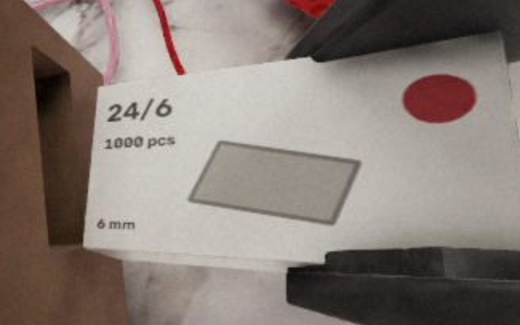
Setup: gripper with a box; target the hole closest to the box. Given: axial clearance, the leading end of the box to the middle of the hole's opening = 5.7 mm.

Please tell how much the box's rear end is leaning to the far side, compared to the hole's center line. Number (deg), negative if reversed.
-11
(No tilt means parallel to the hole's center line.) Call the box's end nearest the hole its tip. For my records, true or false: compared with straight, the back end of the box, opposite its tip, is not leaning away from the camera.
True
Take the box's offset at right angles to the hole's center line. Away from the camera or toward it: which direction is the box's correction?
Toward the camera.
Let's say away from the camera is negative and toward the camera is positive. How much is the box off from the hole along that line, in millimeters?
-9.4 mm
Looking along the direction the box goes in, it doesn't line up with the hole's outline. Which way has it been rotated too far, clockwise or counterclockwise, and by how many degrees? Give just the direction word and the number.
clockwise 15
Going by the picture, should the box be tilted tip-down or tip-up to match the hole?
tip-down
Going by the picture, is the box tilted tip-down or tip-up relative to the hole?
tip-up
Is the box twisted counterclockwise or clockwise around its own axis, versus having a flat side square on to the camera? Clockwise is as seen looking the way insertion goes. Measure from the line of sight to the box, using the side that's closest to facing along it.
Clockwise
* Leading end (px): (107, 174)
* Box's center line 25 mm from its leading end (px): (249, 171)
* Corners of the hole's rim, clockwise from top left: (30, 43), (69, 72), (85, 244), (50, 259)
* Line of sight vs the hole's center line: 71 deg
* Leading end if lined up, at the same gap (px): (91, 149)
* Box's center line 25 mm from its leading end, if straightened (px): (249, 159)
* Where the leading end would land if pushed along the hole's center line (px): (79, 178)
